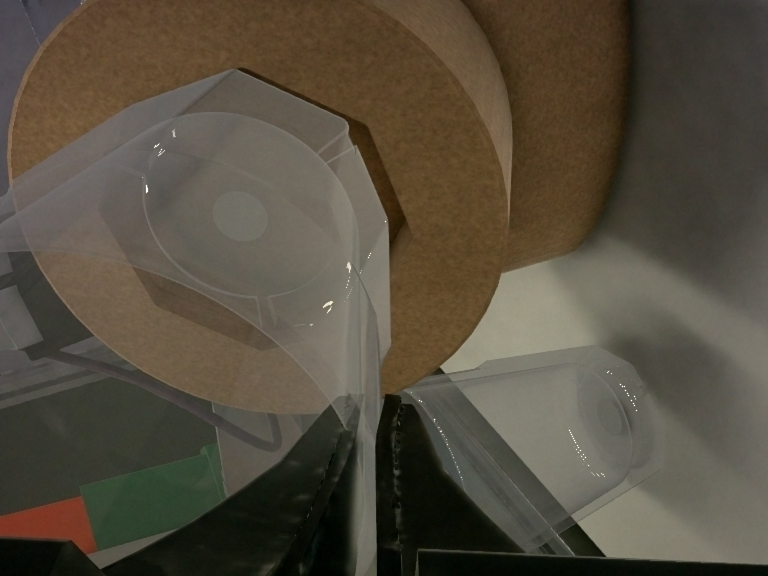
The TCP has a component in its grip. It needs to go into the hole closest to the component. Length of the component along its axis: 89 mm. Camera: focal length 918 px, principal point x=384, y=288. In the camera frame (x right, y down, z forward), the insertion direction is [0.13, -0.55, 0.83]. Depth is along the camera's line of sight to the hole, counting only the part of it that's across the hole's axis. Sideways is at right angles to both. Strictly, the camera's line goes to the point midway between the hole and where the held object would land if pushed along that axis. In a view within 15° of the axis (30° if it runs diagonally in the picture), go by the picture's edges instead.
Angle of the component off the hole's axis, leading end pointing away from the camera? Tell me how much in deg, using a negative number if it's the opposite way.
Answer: 1
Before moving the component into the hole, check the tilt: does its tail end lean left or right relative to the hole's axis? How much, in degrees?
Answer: 1° right
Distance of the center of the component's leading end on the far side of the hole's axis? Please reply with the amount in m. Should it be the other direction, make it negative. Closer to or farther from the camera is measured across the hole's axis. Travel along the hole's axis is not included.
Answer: -0.0039
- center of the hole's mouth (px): x=252, y=222
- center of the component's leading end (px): x=244, y=208
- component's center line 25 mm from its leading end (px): x=214, y=264
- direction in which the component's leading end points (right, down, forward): [0.11, -0.53, 0.84]
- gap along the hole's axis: 0.0024 m
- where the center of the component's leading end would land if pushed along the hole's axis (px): x=246, y=204
